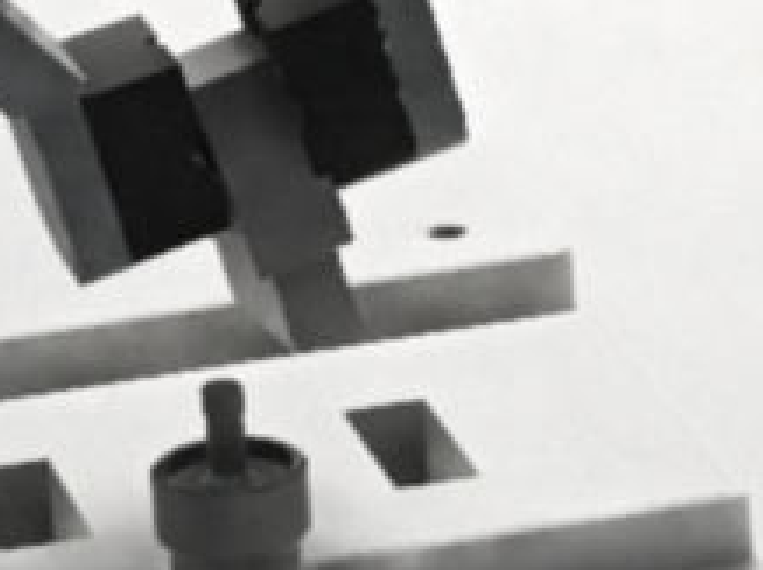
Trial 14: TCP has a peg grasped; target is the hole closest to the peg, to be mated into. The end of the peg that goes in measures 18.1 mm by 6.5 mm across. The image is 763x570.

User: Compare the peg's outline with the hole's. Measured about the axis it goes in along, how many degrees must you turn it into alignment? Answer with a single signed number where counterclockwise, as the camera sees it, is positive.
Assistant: -5.7 degrees
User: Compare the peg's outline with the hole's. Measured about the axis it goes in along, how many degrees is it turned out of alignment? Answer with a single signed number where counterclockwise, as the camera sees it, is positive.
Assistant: +5.7 degrees
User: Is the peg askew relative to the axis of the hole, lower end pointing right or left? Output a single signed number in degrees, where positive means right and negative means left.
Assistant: 12.3
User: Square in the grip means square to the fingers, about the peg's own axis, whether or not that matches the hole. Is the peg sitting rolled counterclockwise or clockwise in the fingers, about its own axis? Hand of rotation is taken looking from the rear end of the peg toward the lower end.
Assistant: counterclockwise
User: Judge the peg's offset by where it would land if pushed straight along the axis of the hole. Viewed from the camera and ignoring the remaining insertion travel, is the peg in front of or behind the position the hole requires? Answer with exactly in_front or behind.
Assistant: in_front
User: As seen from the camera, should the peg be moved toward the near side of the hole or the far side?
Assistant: far
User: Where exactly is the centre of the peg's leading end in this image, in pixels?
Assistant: [297, 313]
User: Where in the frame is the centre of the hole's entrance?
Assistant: [410, 442]
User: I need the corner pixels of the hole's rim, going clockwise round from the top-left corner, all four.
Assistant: [341, 410], [424, 397], [481, 475], [396, 488]
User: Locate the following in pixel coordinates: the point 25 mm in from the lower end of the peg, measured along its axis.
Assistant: [218, 65]
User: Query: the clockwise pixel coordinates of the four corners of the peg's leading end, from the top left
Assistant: [233, 299], [297, 273], [362, 327], [297, 354]
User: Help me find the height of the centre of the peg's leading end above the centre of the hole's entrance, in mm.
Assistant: 14 mm
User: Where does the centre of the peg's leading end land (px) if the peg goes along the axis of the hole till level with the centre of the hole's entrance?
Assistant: [308, 457]
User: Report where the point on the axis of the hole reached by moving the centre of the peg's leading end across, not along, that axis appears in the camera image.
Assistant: [399, 298]
